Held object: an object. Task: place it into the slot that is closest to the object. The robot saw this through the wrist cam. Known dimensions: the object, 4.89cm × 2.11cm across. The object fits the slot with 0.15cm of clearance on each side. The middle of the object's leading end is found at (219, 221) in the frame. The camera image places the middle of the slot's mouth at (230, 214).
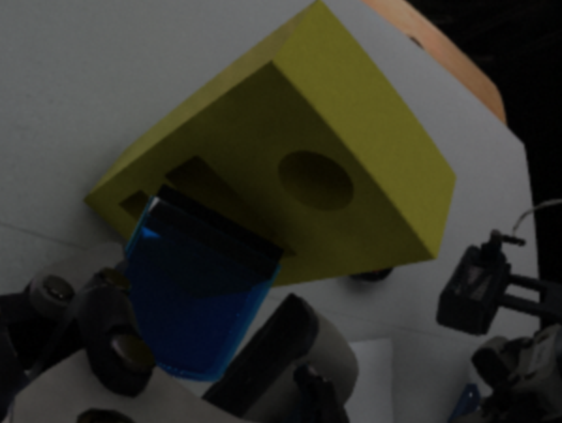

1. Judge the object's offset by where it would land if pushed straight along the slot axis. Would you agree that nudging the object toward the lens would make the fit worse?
Yes
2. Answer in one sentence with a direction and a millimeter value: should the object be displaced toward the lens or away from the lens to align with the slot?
It should be displaced 3.0 mm away from the lens.
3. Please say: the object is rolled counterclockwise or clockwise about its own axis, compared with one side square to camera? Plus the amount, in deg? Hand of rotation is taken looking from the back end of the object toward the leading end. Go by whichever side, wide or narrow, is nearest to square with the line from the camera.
clockwise, 6°
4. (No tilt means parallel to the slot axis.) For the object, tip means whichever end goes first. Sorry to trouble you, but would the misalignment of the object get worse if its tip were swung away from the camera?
No
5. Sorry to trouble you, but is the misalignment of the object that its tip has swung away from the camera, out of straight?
No
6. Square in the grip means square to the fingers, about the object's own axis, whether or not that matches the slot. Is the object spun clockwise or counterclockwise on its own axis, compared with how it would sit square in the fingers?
counterclockwise
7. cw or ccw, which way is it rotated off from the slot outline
ccw
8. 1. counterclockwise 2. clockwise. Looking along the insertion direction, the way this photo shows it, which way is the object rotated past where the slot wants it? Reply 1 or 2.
1
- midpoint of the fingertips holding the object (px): (173, 301)
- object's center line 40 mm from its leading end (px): (167, 324)
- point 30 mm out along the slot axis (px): (189, 279)
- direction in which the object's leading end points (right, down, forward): [0.45, -0.85, 0.28]
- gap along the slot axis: 6.7 mm
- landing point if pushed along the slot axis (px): (228, 207)
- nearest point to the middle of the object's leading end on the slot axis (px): (221, 228)
